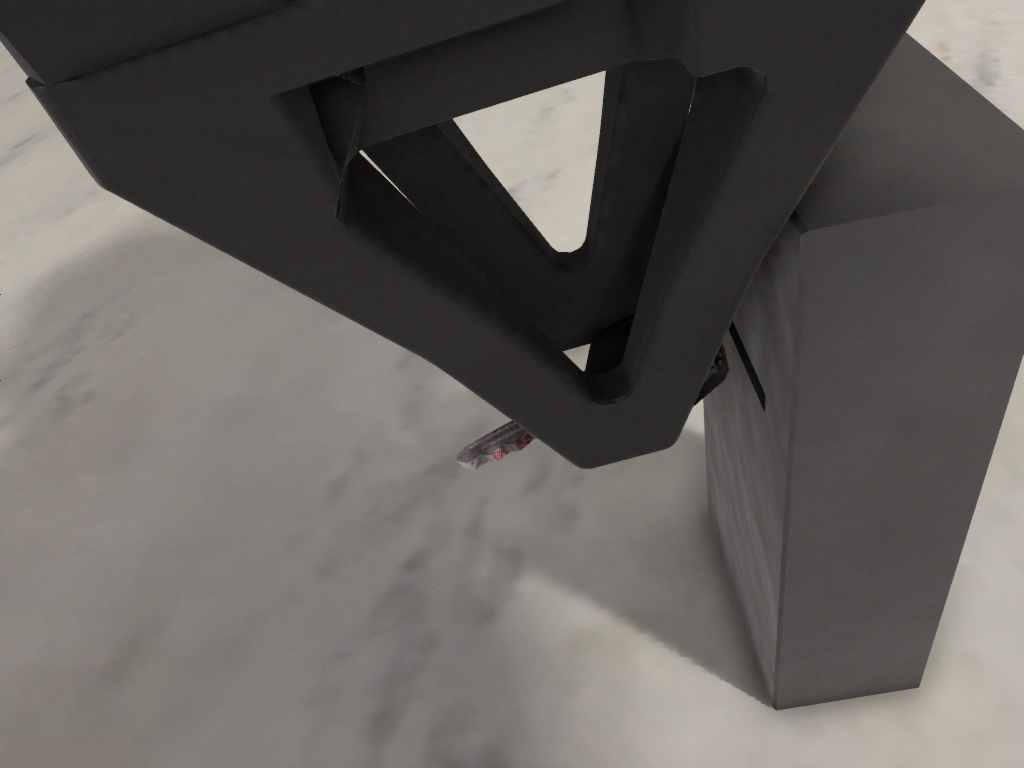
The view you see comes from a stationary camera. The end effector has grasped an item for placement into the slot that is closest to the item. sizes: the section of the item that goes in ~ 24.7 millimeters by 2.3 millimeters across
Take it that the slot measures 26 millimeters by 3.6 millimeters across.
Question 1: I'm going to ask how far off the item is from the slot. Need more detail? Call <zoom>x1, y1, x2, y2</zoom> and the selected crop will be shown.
<zoom>360, 130, 870, 640</zoom>
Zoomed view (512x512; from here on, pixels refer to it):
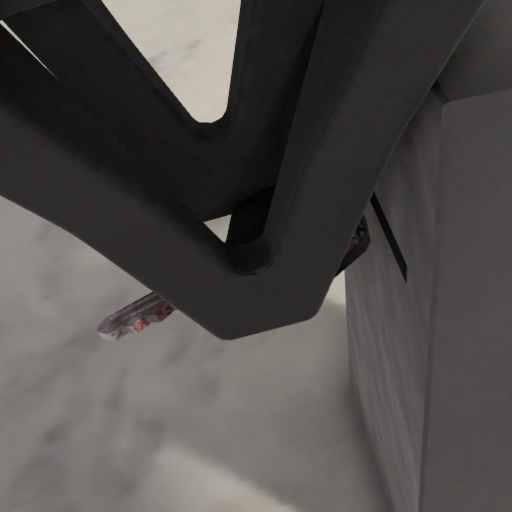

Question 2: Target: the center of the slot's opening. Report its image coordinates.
[379, 212]

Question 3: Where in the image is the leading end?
[357, 202]

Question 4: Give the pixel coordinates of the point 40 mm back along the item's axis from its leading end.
[129, 317]

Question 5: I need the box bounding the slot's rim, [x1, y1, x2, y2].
[355, 150, 407, 284]

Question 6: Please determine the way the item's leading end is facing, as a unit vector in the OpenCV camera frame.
[0.84, -0.45, -0.30]

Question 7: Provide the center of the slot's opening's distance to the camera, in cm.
12.3 cm

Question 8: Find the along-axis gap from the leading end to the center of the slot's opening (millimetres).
2 mm

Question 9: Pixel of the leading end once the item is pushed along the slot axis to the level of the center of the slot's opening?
[374, 198]

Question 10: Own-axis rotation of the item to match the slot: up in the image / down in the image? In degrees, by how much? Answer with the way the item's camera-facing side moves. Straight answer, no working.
Up, 1°

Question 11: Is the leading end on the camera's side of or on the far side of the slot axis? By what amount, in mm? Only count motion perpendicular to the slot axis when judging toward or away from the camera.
Far side, 2 mm

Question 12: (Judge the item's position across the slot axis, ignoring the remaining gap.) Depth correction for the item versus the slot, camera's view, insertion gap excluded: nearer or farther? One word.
nearer

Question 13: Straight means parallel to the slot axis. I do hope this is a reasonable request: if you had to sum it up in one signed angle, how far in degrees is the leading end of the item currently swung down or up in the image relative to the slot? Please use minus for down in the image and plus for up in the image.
+16°

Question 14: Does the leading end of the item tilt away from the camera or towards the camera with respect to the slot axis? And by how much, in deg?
Towards, 14°

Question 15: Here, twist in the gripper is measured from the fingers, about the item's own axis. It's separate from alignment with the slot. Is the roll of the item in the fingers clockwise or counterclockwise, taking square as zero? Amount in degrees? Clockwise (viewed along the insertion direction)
Clockwise, 1°

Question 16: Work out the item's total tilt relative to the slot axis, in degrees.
21°
